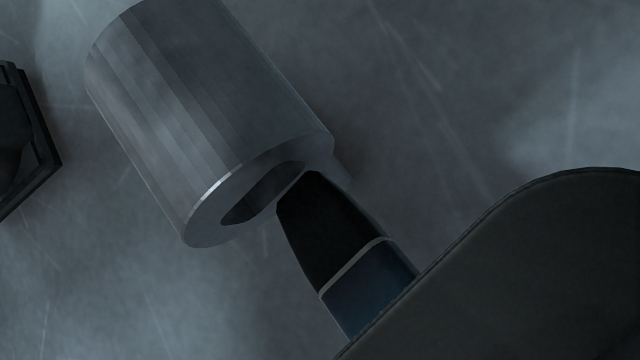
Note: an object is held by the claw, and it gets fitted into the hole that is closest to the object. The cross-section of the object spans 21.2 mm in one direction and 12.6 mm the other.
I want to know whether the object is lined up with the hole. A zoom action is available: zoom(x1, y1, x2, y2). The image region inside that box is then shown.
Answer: zoom(150, 80, 400, 330)
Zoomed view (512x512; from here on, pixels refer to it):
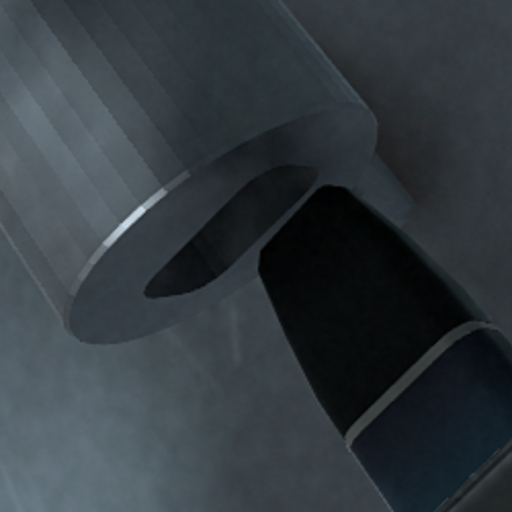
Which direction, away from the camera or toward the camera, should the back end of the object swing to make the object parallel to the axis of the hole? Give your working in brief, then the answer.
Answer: If it were straight, the object would be seen about 73° from end-on
It's seen about 60° from end-on
Its back end leans 73 - 60 = 13° toward the camera, so its leading end points away from the camera
Final answer: Away
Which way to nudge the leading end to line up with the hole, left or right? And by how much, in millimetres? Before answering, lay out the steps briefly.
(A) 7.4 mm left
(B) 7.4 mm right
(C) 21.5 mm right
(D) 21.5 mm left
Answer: Leading end at [298, 222], hole at [232, 233]
Gap along the axis ≈ 2.7 mm
Pushed straight in, it lands at [286, 206]
Its miss has a component of 58.9 px right
Scale that way ≈ 7.98 px/mm
Offset = 58.9 / 7.98 = 7.4 mm
Final answer: A
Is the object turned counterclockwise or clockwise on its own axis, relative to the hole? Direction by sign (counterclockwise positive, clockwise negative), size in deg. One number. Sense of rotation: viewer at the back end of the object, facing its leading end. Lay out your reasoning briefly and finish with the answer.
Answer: Across its leading end, its midline runs from [259, 263] to [338, 179]
Matched to the hole, that would run from [261, 264] to [336, 179]
So it's rolled about 4° clockwise
Final answer: -4
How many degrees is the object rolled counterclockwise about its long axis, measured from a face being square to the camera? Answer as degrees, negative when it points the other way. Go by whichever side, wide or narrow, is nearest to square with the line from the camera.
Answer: 19
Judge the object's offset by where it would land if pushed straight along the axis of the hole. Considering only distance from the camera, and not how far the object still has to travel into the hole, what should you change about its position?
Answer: Move it closer to the camera
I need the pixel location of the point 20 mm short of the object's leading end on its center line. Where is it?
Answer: [387, 340]
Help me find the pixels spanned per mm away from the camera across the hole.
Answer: 2.6
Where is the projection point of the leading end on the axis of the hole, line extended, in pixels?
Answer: [245, 250]
